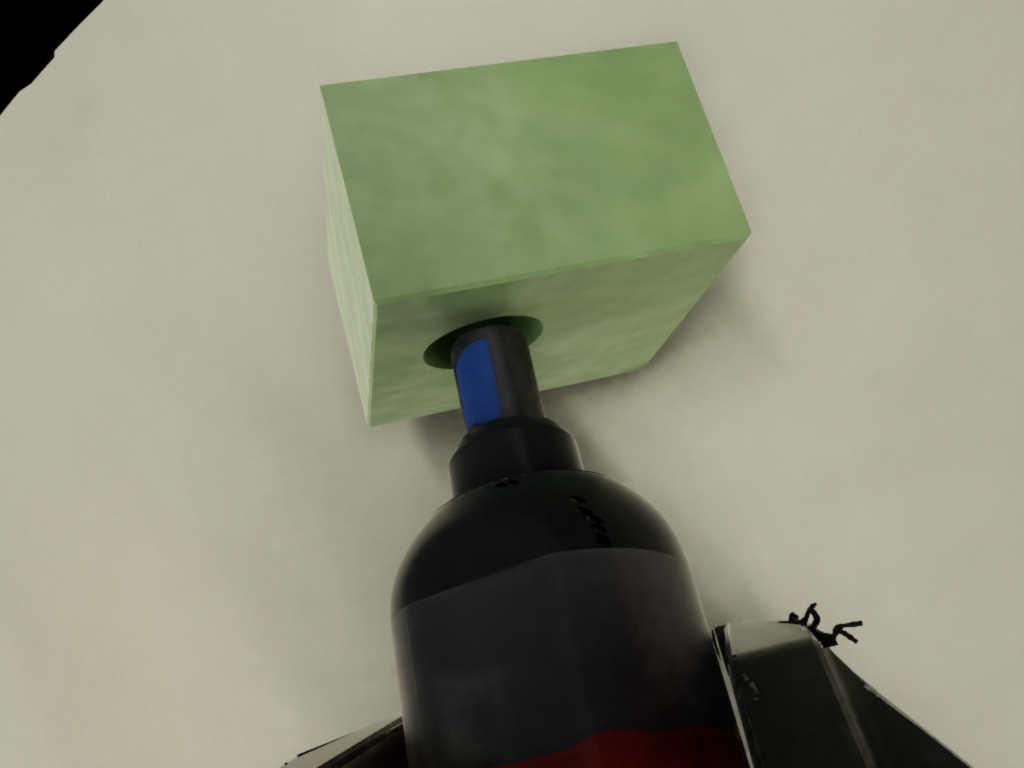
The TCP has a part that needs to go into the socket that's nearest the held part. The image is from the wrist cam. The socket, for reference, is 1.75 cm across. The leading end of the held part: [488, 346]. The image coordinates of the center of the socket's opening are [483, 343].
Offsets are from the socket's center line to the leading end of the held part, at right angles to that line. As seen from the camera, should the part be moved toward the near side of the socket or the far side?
far
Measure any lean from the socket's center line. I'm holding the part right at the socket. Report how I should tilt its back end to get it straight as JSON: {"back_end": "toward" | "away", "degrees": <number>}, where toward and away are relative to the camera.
{"back_end": "away", "degrees": 12}
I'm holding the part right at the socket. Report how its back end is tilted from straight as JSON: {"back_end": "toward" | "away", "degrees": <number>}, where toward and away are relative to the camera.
{"back_end": "toward", "degrees": 12}
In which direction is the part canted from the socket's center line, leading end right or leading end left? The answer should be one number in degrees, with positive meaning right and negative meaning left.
3
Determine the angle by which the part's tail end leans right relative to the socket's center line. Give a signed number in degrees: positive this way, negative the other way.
-3
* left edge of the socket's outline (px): [423, 360]
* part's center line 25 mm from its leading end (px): [525, 518]
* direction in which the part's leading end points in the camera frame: [-0.19, -0.85, 0.49]
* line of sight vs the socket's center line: 70°
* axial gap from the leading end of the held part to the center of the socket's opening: 2.9 mm
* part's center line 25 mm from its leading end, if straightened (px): [540, 526]
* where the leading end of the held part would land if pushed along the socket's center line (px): [482, 326]
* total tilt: 13°
